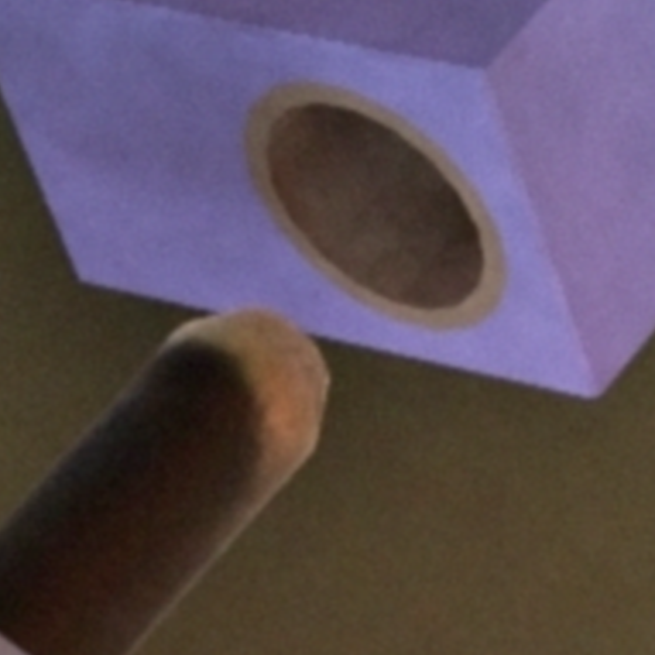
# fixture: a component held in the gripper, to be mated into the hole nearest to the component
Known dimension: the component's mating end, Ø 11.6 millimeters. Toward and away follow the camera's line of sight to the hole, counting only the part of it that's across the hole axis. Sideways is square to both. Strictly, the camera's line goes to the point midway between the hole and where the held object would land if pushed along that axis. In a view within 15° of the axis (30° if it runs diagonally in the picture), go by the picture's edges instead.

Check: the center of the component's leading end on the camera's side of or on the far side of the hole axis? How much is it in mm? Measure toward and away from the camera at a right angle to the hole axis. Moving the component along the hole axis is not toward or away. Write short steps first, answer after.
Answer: Leading end at (279, 352), hole at (374, 207)
Gap along the axis ≈ 16.7 mm
Pushed straight in, it lands at (422, 190)
Its miss has a component of 44.3 px towards the camera
Scale that way ≈ 8.39 px/mm
Offset = 44.3 / 8.39 = 5.3 mm
Answer: 5.3 mm to the camera's side
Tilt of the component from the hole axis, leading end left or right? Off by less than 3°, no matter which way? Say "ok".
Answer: ok
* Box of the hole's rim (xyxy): [266, 103, 483, 309]
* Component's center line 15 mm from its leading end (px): (144, 501)
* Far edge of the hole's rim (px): (327, 261)
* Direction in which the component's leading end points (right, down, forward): [0.53, -0.66, 0.53]
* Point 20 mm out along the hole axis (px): (202, 401)
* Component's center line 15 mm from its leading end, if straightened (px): (145, 504)
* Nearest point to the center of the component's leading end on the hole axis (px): (232, 368)
